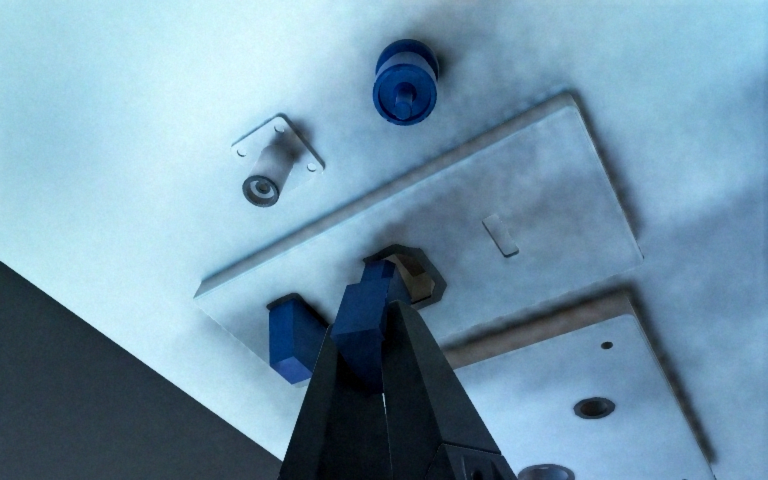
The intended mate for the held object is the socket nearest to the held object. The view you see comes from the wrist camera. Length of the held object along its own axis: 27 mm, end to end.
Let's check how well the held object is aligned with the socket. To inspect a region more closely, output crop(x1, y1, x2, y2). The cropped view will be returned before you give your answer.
crop(290, 230, 490, 430)
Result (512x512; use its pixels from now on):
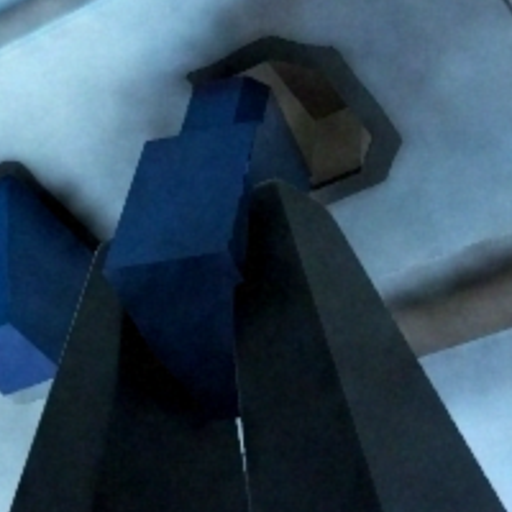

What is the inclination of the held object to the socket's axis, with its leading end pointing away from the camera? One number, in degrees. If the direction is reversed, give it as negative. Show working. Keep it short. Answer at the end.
If it were straight, the held object would be seen about 43° from end-on
It's seen about 43° from end-on
Its back end leans 43 - 43 = 0°
Answer: 0

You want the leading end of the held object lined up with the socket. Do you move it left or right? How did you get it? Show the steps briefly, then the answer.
Leading end at (257, 138), socket at (306, 122)
Gap along the axis ≈ 3.5 mm
Pushed straight in, it lands at (259, 115)
Its miss has a component of 47.5 px left
Scale that way ≈ 9.43 px/mm
Offset = 47.5 / 9.43 = 5.0 mm
Answer: Right
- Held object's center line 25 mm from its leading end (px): (214, 327)
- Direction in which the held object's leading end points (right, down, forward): [0.16, -0.60, 0.79]
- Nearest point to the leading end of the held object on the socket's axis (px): (305, 145)
